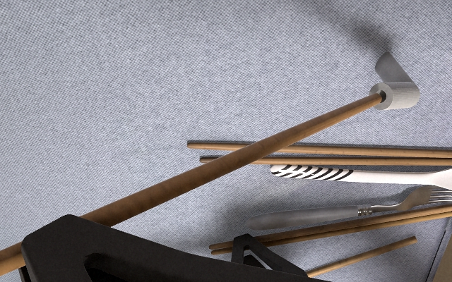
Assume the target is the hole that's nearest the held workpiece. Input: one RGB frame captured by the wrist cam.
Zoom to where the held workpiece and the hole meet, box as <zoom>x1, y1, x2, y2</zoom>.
<zoom>320, 60, 420, 160</zoom>
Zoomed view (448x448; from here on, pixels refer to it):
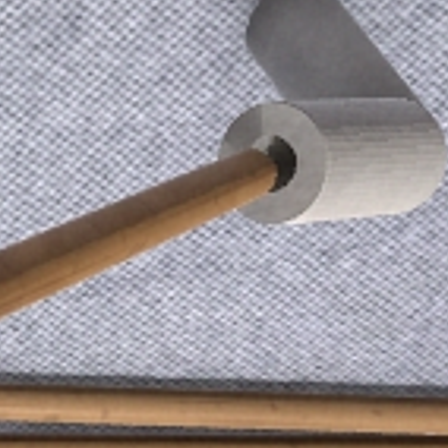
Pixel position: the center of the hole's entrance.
[270, 163]
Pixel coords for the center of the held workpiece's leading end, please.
[253, 172]
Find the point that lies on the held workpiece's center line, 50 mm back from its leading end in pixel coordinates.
[75, 250]
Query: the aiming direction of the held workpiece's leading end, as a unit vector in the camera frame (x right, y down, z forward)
[0.64, -0.24, 0.73]
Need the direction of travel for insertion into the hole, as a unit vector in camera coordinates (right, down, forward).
[0.76, -0.10, 0.64]
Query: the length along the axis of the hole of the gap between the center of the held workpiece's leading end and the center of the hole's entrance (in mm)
3.6 mm
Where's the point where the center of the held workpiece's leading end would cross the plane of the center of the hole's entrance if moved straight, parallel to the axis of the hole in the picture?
[269, 171]
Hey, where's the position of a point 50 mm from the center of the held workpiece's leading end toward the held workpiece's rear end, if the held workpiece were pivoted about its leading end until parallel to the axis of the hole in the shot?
[8, 188]
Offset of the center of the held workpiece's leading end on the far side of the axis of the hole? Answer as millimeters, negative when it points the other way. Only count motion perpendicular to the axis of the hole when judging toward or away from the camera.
0.3
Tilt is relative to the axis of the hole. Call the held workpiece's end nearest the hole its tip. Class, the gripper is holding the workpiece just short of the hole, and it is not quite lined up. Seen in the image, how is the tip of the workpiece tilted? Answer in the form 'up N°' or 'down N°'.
up 8°
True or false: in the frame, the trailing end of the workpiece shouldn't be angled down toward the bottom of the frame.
True
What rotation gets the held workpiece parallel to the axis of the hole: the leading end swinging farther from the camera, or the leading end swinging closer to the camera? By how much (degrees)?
Closer, 9°
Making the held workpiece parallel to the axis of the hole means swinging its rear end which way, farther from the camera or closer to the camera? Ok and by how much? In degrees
Farther, 9°
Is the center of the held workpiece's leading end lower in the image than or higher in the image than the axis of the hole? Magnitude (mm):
Lower, 1.0 mm
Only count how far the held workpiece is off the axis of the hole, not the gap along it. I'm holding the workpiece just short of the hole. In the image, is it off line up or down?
down
